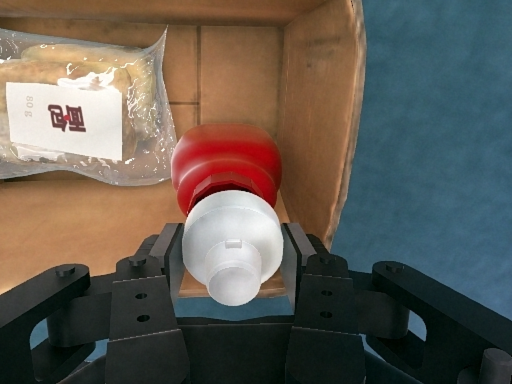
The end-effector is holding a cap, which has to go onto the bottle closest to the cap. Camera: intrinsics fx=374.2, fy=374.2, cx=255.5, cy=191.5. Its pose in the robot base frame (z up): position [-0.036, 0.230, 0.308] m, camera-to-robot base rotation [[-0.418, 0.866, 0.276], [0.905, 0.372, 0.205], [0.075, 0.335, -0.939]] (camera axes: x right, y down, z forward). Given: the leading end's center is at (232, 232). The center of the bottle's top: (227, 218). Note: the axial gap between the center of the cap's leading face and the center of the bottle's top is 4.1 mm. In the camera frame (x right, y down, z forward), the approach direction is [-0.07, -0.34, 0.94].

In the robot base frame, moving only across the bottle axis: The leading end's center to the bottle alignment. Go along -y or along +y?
-y

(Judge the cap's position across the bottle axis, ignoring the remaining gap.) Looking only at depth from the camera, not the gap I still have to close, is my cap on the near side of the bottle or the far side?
It's on the far side.

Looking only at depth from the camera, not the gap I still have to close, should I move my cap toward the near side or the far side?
Toward the near side.

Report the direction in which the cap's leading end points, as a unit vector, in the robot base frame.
[-0.11, -0.04, -0.99]

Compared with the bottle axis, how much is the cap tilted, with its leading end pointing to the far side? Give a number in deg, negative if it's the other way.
-7

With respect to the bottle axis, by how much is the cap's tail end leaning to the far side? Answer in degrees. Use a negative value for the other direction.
+7

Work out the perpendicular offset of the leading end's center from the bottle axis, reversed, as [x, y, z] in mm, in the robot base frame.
[-3.5, -3.9, 0.0]

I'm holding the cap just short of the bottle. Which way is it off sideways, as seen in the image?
Right.

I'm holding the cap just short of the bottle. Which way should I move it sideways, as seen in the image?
Left.

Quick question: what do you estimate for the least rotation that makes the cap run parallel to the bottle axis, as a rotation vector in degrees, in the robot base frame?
[2, -7, 0]

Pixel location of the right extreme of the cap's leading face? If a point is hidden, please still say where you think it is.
(280, 231)

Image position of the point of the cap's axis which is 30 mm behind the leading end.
(233, 276)

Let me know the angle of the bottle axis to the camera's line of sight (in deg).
24°

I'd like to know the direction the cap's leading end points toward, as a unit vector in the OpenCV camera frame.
[-0.06, -0.45, 0.89]

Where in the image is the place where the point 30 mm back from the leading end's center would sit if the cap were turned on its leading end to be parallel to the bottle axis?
(234, 268)

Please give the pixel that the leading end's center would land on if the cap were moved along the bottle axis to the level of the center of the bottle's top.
(232, 228)
